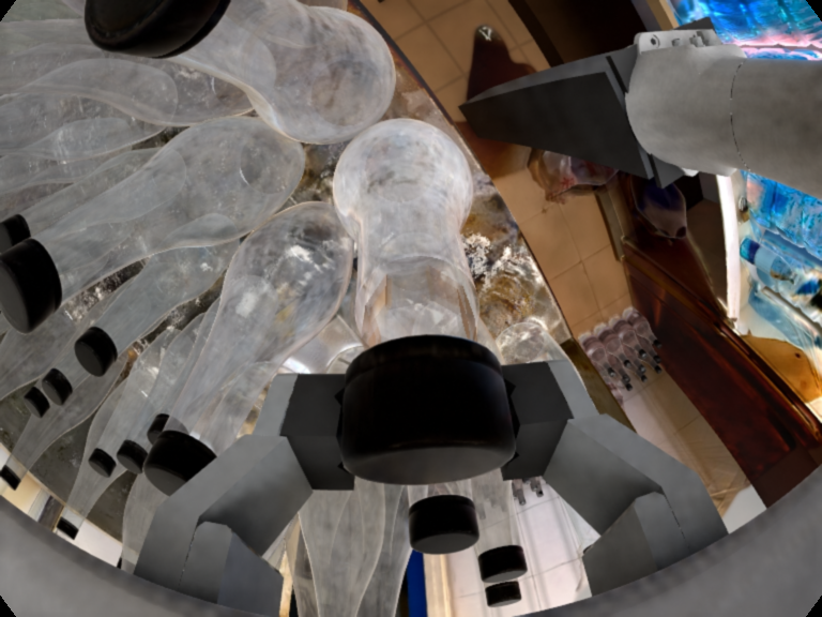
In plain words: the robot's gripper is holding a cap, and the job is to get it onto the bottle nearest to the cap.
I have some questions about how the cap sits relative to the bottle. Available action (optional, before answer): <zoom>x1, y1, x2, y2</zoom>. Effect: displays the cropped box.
<zoom>230, 270, 520, 560</zoom>
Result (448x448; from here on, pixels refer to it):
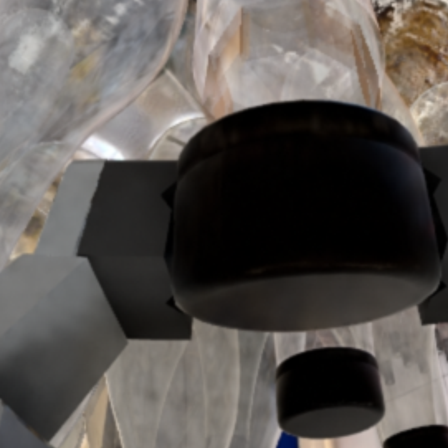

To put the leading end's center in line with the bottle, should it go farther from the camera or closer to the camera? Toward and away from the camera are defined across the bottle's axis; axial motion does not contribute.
Closer

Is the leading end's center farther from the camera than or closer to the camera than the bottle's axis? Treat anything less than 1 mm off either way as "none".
Farther

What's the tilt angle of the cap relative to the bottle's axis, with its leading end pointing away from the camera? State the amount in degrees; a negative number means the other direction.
-19
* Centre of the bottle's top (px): (295, 119)
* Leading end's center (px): (298, 170)
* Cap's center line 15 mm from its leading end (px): (306, 285)
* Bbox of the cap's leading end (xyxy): [177, 98, 417, 218]
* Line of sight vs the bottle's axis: 37°
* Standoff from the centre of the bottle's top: 7 mm
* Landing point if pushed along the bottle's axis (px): (295, 137)
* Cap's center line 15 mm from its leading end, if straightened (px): (308, 264)
